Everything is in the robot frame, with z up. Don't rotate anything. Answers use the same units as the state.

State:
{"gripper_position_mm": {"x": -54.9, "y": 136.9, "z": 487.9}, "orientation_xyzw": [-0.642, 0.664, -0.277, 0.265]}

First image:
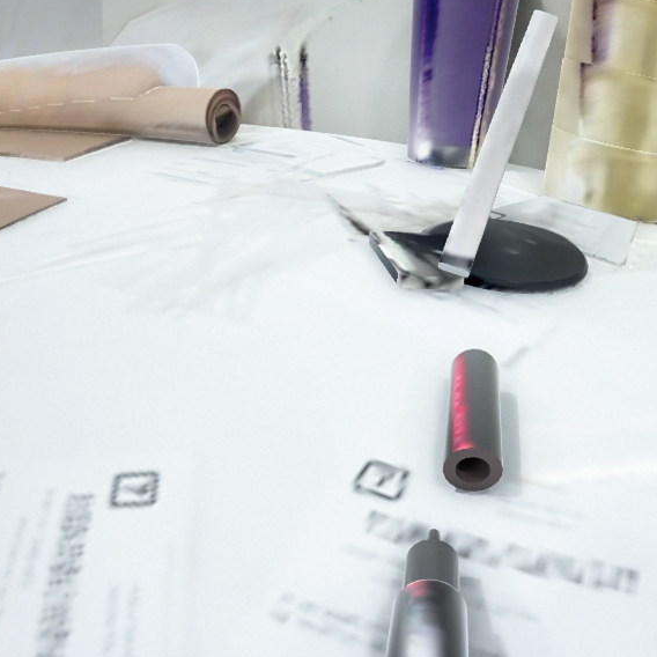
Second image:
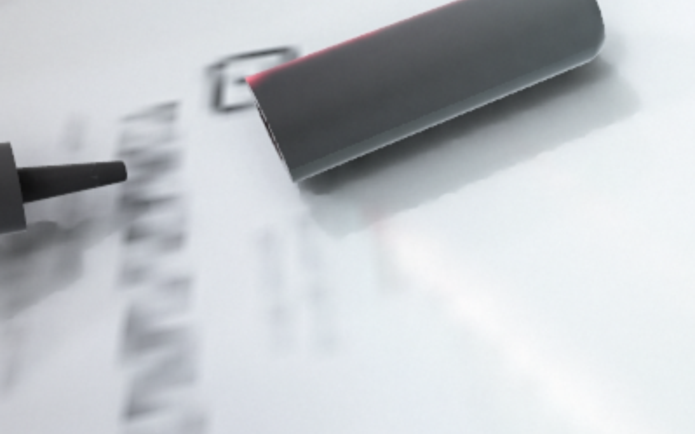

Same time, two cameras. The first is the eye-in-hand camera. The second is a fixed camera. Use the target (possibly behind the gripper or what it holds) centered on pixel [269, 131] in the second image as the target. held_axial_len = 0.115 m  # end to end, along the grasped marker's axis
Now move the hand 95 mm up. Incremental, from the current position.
{"x": 0.0, "y": 0.0, "z": 95.0}
